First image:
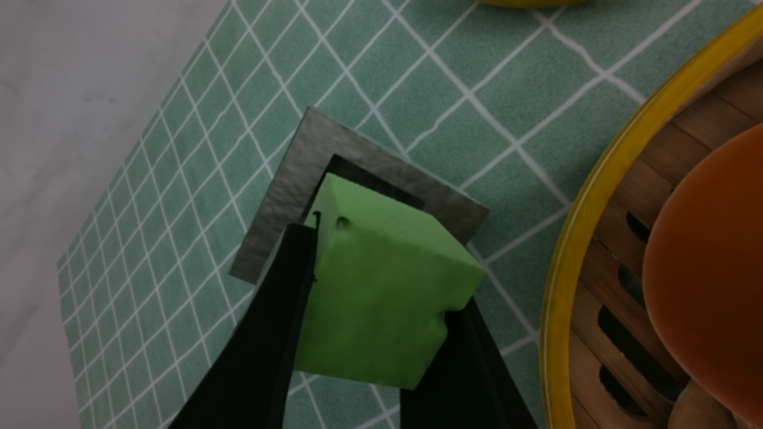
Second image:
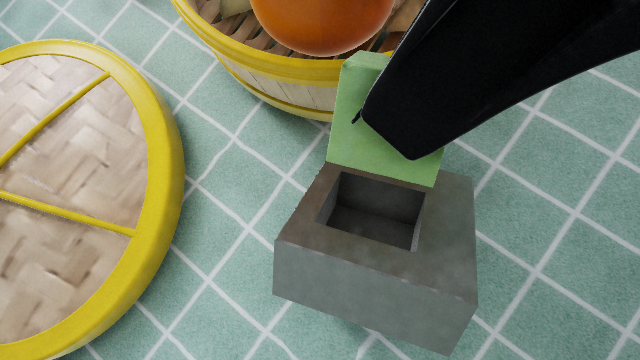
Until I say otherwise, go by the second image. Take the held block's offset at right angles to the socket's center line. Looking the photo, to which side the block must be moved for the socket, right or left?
Right
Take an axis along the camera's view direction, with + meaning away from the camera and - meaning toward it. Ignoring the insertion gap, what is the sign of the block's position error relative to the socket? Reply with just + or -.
-
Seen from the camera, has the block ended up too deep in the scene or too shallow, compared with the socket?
Too shallow
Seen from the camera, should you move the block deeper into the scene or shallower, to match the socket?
Deeper
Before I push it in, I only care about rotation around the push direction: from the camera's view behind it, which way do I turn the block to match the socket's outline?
Clockwise
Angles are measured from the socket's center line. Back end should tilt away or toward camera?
toward
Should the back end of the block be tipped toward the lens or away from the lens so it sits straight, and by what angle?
Toward the lens, 8°
